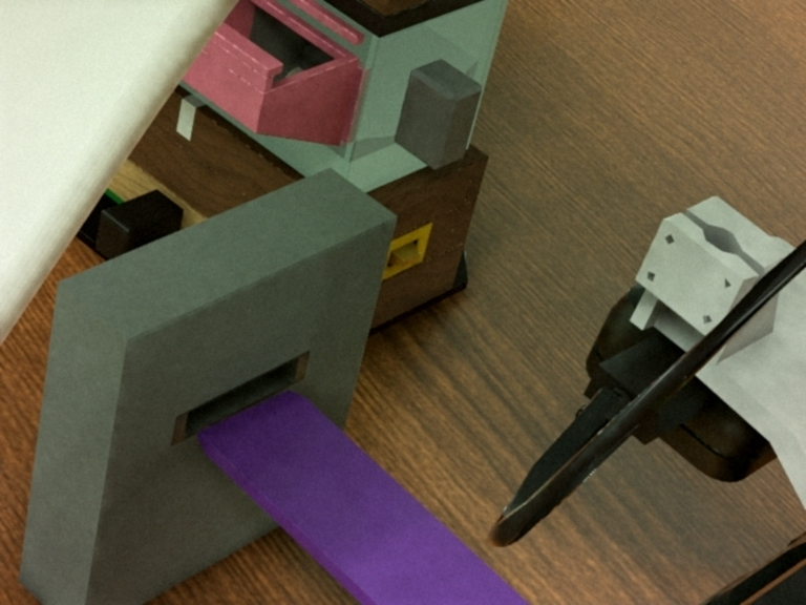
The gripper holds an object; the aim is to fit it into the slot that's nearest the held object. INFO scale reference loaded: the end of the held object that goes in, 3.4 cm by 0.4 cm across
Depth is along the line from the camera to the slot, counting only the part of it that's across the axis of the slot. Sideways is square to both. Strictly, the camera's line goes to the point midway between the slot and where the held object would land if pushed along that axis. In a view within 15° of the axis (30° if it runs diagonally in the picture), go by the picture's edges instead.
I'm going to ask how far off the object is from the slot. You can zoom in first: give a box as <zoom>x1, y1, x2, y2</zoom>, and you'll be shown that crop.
<zoom>150, 215, 540, 605</zoom>
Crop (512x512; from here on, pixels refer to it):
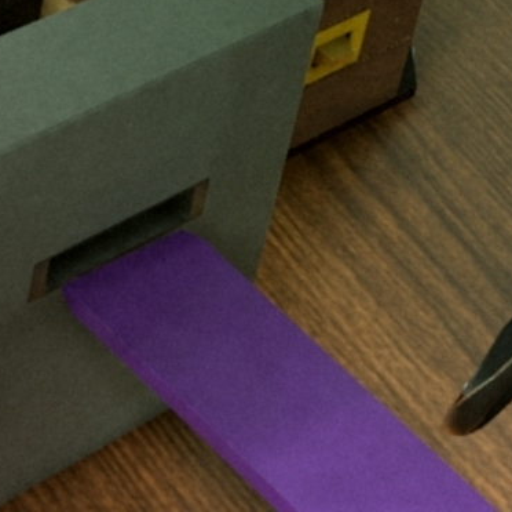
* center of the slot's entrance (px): (121, 238)
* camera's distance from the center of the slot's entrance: 52.5 cm
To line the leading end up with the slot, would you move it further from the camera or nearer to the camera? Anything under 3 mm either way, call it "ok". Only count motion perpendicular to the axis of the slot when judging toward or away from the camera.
ok
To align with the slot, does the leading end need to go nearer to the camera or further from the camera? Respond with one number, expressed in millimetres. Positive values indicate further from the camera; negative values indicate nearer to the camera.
-2.3
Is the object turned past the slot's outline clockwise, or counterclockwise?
clockwise
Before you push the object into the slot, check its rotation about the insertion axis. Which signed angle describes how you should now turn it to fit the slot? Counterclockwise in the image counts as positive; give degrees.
+2.9°
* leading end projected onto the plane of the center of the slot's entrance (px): (116, 254)
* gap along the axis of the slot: 1.7 mm
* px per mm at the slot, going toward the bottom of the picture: 5.3
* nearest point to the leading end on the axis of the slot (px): (127, 243)
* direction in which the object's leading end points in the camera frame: [-0.69, -0.60, 0.40]
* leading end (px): (122, 258)
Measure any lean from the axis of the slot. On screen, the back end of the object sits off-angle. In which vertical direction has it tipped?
Down
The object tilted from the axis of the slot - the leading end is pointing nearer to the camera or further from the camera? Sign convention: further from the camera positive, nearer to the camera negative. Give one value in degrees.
-3.6
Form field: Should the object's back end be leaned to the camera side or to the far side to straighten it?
The back end should be leaned 3.6° to the camera side.
